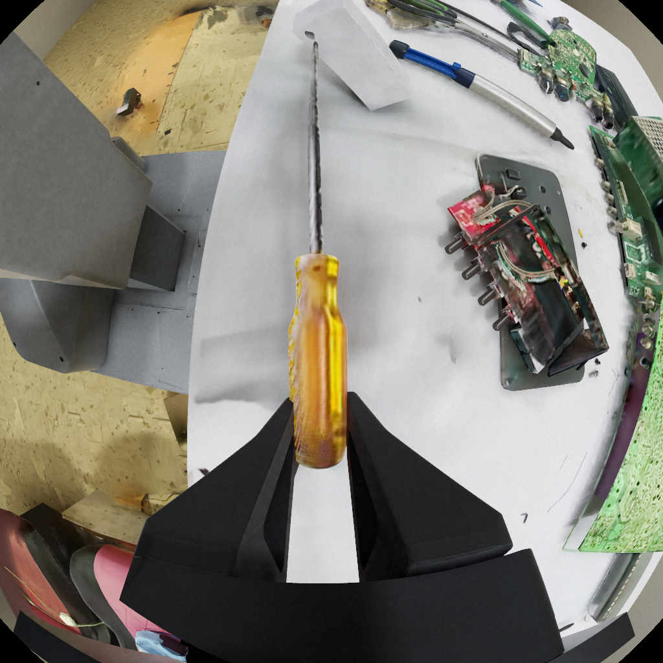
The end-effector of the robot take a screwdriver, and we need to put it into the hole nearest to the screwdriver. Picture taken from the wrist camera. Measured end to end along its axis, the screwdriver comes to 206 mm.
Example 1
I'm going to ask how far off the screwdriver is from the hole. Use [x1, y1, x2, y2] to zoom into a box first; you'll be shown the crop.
[270, 0, 370, 100]
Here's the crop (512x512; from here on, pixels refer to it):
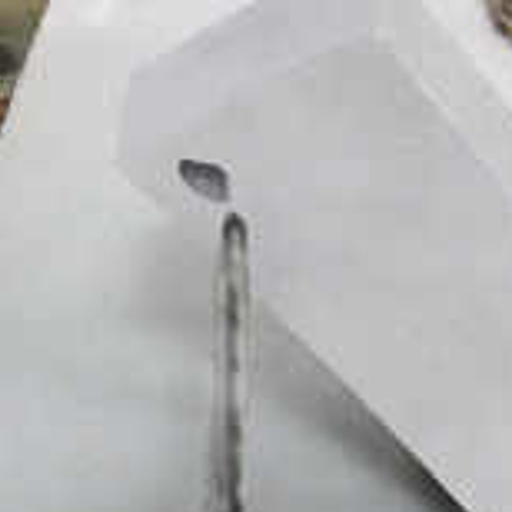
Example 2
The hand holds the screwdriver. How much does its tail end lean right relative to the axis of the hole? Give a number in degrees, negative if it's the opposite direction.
1
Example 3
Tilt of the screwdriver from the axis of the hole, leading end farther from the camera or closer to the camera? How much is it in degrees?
closer, 3°
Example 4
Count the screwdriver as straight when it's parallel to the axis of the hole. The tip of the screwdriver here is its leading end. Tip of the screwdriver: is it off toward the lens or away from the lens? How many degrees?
Toward the lens, 3°
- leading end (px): [235, 216]
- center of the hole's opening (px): [207, 179]
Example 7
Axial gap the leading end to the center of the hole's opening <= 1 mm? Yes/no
no
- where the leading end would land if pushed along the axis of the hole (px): [237, 178]
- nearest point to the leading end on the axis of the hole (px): [203, 217]
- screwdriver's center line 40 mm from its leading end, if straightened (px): [220, 436]
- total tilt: 3°
